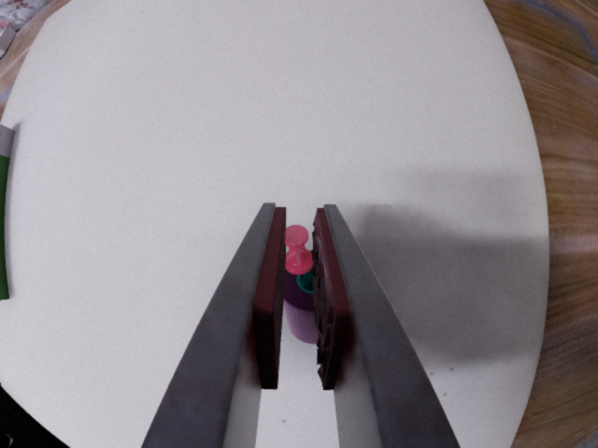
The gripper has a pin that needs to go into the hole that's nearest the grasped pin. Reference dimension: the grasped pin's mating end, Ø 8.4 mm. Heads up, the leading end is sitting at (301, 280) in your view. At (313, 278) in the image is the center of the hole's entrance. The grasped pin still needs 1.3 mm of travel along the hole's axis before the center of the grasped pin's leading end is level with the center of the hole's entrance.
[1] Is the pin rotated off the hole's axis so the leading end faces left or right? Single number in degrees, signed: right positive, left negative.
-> 1
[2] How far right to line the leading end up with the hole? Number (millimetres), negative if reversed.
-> 4.1
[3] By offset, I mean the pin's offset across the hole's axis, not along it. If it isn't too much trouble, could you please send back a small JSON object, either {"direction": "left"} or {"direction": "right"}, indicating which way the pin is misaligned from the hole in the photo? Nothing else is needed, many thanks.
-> {"direction": "left"}
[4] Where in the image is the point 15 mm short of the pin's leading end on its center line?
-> (297, 253)
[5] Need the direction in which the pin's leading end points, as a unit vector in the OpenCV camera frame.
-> [0.08, 0.67, 0.73]
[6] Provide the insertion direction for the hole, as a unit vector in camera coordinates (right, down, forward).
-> [0.06, 0.68, 0.73]
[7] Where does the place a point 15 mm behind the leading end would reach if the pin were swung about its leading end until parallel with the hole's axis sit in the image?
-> (298, 253)
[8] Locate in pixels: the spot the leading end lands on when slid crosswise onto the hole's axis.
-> (313, 276)
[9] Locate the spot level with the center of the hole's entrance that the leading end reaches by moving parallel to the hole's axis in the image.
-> (301, 282)
